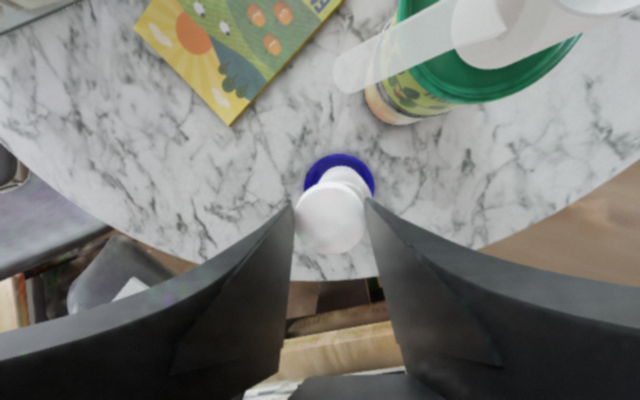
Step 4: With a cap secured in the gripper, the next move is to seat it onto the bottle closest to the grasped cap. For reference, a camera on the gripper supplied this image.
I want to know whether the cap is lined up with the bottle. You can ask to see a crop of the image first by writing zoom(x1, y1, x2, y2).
zoom(260, 140, 410, 290)
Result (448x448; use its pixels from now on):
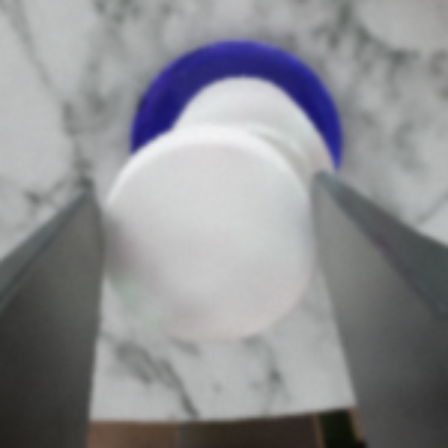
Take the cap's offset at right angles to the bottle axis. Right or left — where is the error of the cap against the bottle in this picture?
Left
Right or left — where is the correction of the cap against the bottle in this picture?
Right
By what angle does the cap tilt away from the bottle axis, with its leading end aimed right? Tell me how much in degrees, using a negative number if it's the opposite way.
-4
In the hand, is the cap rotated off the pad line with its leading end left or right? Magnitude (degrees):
Left, 1°
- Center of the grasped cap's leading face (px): [208, 222]
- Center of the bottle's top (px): [243, 208]
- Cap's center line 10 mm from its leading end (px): [209, 240]
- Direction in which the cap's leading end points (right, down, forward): [0.02, -0.31, 0.95]
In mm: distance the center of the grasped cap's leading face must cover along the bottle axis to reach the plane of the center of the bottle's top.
Hard to tell at this size: probably 9 to 25 mm. A closer look would settle it.
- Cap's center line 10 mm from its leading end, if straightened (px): [206, 237]
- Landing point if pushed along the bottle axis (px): [210, 202]
